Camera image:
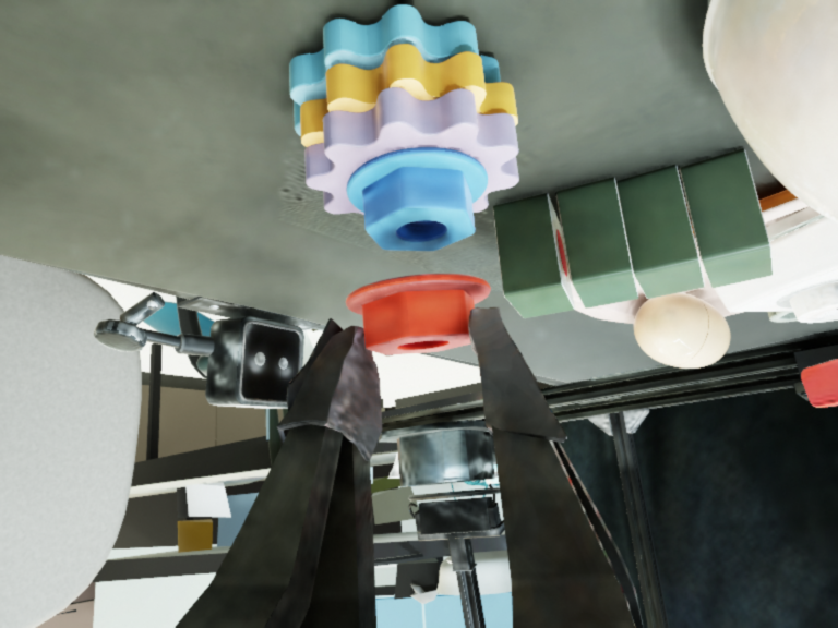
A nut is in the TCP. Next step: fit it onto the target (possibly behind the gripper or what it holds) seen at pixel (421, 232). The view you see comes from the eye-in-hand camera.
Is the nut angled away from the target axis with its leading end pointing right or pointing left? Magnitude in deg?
0.6 degrees left
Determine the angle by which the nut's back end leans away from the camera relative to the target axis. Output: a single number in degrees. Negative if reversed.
+5.1
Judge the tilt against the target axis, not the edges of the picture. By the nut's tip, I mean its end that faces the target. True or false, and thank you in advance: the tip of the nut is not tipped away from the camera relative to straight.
True
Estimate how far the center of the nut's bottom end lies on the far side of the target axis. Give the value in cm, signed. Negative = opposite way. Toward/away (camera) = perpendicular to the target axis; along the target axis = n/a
+0.4
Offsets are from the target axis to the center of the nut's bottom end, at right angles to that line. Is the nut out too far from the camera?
Yes
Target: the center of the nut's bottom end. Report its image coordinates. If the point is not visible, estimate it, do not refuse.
(417, 292)
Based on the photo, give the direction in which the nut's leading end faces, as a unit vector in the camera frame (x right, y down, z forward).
[-0.10, -0.97, 0.20]
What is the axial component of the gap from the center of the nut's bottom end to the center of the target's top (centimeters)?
1.3
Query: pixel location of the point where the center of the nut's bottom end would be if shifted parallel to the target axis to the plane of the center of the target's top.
(413, 240)
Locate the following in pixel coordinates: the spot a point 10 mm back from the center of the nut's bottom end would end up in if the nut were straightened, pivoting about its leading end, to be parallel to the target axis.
(421, 332)
